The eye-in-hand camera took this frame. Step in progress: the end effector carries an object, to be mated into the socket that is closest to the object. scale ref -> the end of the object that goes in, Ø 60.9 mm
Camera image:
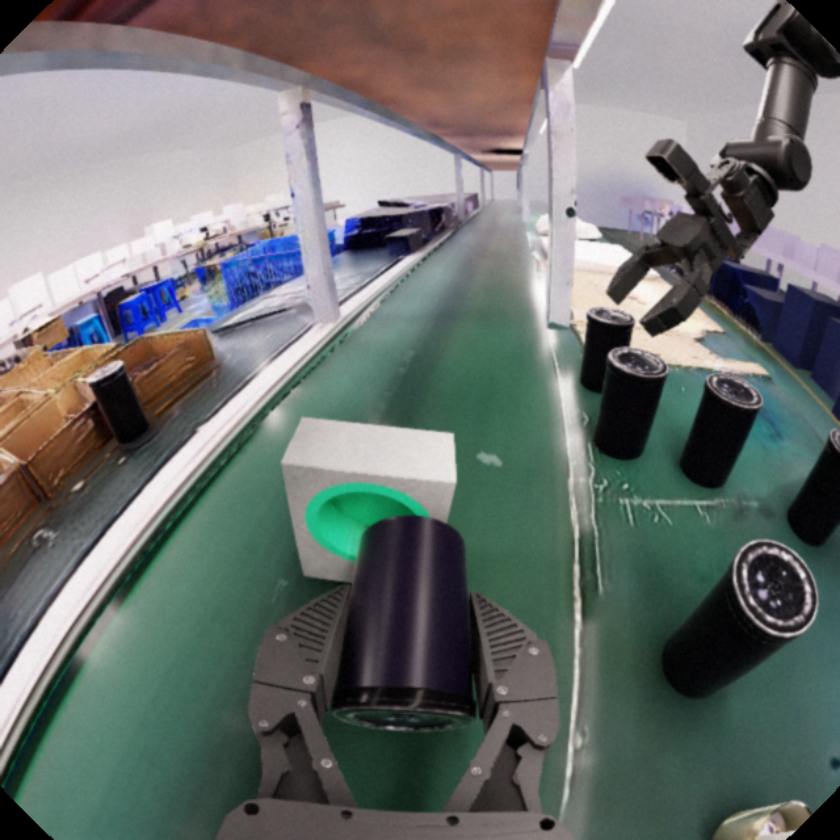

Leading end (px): x=412, y=548
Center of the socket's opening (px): x=368, y=529
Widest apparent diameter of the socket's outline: 107 px
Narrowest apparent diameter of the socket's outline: 66 px
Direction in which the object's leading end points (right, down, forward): [0.03, -0.58, 0.81]
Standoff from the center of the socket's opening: 12.7 mm
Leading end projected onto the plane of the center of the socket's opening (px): x=413, y=531
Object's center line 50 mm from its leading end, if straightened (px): x=407, y=627

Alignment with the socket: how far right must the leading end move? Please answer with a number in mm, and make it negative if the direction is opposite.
-26.6

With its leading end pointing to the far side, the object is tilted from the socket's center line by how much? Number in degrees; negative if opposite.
-1
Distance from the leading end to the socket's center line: 26.7 mm
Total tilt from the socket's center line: 1°
